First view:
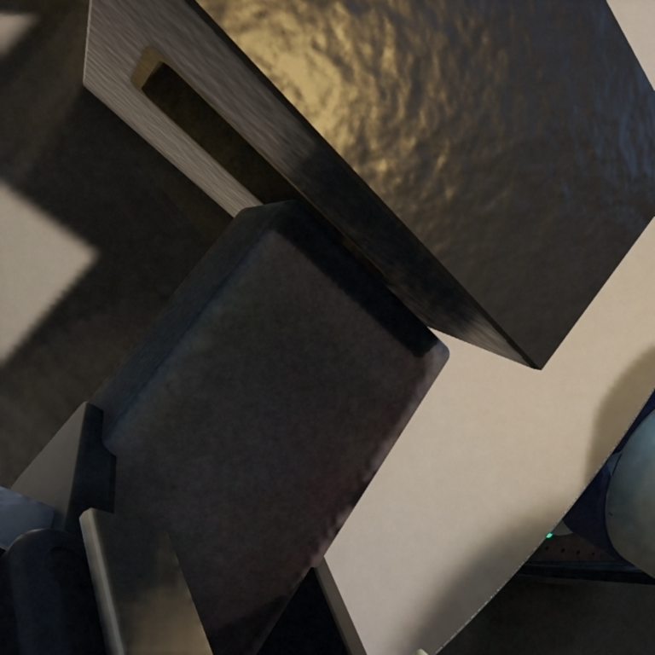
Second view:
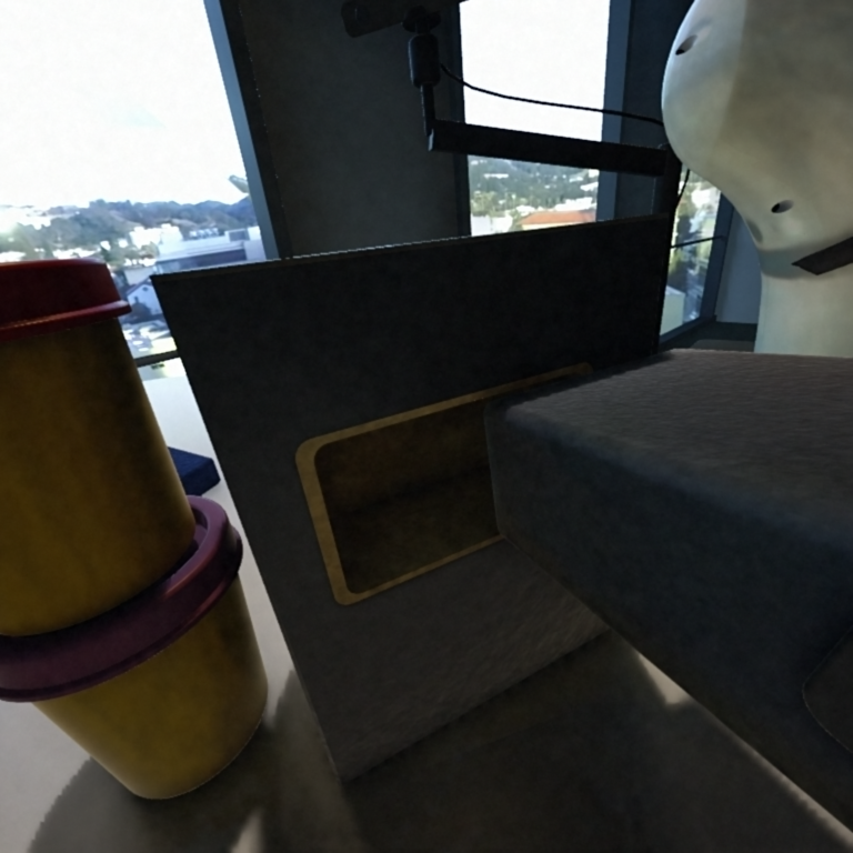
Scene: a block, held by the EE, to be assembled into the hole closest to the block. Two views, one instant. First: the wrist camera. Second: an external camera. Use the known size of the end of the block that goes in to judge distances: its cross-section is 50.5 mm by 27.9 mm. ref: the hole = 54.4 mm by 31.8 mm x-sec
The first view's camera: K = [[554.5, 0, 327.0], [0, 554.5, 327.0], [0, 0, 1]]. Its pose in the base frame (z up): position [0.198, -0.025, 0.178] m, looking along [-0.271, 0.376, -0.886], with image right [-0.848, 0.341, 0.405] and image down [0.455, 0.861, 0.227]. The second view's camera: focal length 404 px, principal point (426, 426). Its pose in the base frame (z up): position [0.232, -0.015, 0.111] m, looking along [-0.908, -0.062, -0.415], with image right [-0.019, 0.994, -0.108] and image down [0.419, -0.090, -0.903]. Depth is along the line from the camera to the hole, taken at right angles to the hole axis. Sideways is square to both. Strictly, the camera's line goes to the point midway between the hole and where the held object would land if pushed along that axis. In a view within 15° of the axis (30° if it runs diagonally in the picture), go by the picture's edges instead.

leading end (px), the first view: (350, 276)
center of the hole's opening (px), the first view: (261, 182)
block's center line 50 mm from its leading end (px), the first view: (211, 472)
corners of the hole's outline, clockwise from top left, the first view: (161, 57), (388, 278), (323, 259), (139, 89)
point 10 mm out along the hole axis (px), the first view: (230, 221)
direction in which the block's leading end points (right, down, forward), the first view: [0.57, -0.80, 0.19]
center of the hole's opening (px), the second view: (470, 480)
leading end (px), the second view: (588, 435)
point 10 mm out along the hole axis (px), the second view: (500, 506)
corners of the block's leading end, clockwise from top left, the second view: (477, 401), (673, 347), (669, 461), (493, 533)
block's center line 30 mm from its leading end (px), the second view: (746, 487)
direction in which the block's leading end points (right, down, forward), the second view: [-0.39, -0.23, 0.89]
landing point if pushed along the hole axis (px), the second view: (580, 432)
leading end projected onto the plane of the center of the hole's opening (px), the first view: (356, 269)

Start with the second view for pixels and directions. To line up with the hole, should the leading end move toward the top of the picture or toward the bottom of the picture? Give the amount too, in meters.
down, 0.0199 m

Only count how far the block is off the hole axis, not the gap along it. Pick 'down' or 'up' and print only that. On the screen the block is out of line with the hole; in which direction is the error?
up

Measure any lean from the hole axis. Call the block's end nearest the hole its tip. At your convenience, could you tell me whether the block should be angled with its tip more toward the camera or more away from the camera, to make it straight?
Toward

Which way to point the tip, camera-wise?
Toward the camera.

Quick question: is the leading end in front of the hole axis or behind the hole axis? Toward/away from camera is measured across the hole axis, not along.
behind

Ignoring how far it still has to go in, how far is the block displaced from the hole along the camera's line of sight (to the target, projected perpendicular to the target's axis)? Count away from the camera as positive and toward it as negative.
+18.7 mm

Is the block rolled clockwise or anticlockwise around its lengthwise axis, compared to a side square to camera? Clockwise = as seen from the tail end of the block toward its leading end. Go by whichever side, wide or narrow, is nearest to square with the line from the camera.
anticlockwise

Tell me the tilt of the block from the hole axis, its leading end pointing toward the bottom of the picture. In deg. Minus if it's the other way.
5

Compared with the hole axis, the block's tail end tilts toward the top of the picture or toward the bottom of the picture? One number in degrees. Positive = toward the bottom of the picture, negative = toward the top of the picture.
-5
